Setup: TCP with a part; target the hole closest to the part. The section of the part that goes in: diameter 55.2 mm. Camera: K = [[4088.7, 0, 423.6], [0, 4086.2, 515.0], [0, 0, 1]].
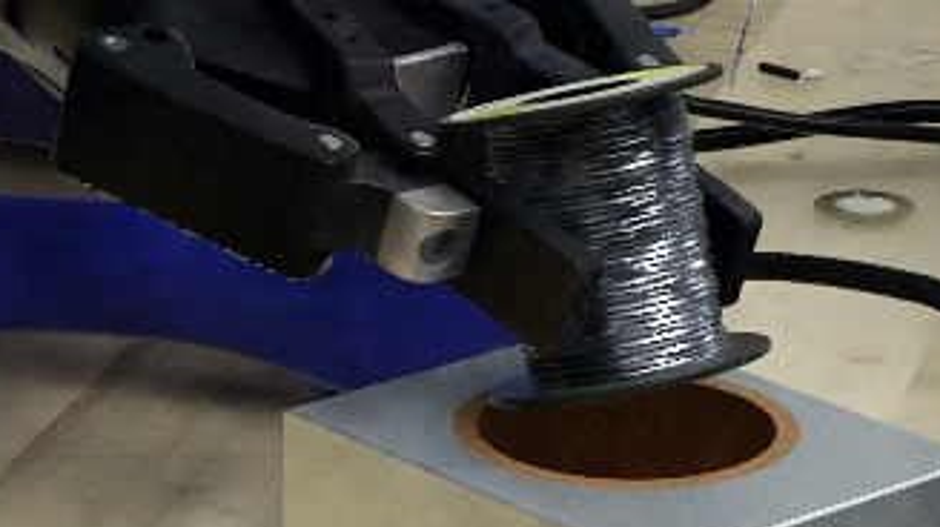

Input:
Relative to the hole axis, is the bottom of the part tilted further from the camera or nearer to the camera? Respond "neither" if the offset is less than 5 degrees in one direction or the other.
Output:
Nearer

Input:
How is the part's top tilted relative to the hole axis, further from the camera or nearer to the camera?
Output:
Further

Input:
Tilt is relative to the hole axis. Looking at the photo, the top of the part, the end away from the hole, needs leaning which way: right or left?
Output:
right
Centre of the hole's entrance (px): [626, 426]
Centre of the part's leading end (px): [630, 375]
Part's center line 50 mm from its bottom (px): [580, 119]
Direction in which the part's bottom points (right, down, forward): [0.20, 0.97, 0.16]
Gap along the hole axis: 10.7 mm
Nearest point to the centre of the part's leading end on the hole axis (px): [628, 374]
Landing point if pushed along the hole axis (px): [629, 427]
